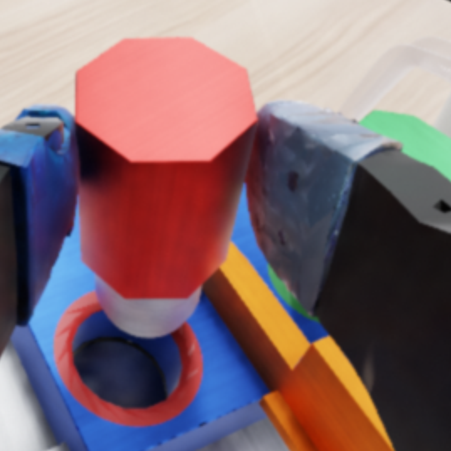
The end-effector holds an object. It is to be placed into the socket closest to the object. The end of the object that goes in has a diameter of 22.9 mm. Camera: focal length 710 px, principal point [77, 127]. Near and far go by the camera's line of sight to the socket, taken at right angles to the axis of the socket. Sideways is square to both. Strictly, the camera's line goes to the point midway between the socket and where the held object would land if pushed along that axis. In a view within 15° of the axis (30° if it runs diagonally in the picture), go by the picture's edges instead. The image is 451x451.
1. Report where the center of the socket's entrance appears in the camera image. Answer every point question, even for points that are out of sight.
[128, 351]

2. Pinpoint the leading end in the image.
[146, 295]

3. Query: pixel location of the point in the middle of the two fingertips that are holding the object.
[157, 109]

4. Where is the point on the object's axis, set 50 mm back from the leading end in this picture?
[158, 149]

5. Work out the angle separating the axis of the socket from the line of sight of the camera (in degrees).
32°

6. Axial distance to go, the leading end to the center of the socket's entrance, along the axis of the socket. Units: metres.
0.0054 m

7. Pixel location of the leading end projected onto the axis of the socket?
[134, 338]

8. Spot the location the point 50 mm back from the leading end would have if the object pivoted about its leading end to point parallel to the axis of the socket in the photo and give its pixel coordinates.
[209, 135]

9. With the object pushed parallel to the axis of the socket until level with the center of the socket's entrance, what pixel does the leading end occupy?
[141, 309]

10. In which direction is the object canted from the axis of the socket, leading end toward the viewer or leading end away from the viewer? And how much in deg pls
Away, 8°

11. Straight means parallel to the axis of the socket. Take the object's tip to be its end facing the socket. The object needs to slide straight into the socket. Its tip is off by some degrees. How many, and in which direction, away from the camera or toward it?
8 degrees, away from the camera.

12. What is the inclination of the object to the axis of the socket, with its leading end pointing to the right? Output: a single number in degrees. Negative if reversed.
8

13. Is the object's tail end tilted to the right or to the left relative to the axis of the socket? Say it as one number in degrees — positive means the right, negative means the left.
-8

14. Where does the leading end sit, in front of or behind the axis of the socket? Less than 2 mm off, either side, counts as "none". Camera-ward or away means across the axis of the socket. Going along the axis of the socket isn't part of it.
Behind

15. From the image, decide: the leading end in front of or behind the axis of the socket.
Behind
